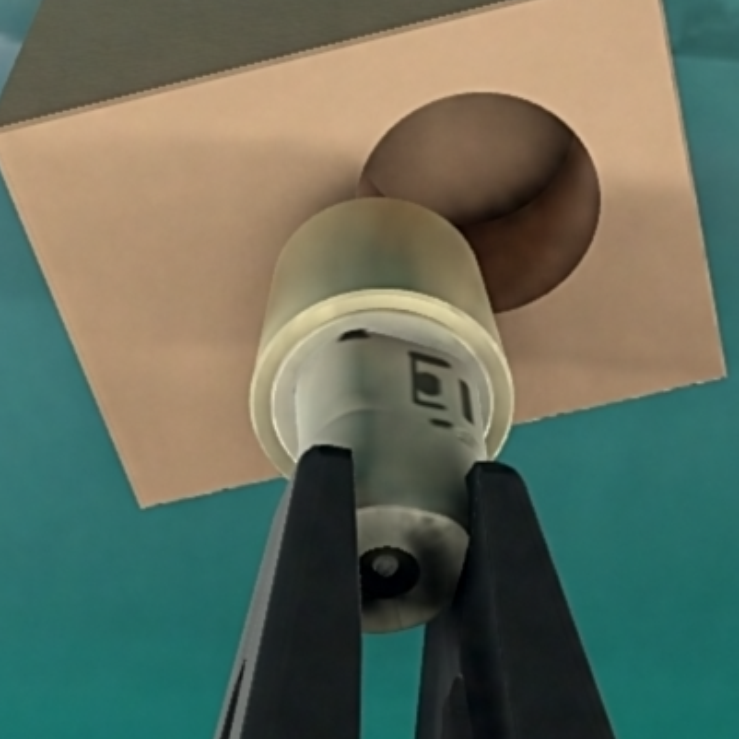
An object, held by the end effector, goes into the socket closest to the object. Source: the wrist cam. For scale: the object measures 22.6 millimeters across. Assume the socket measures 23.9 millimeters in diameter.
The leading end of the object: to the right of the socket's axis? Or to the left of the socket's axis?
left
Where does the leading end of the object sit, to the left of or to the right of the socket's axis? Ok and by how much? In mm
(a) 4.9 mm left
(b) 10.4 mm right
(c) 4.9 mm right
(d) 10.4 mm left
d
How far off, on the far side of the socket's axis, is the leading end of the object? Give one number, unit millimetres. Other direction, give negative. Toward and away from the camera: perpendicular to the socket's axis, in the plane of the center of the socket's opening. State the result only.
+4.1
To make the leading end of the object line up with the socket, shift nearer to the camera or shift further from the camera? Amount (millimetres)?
4.1 mm nearer
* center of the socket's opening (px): [478, 208]
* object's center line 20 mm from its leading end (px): [382, 410]
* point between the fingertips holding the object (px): [396, 481]
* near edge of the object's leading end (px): [364, 195]
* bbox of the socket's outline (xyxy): [355, 91, 600, 315]
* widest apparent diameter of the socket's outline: 246 px
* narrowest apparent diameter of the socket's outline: 221 px
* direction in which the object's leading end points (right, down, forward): [-0.03, -0.53, 0.85]
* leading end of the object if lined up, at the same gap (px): [483, 240]
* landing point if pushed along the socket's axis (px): [375, 257]
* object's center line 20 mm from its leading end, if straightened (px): [382, 408]
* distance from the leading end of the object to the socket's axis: 11.2 mm
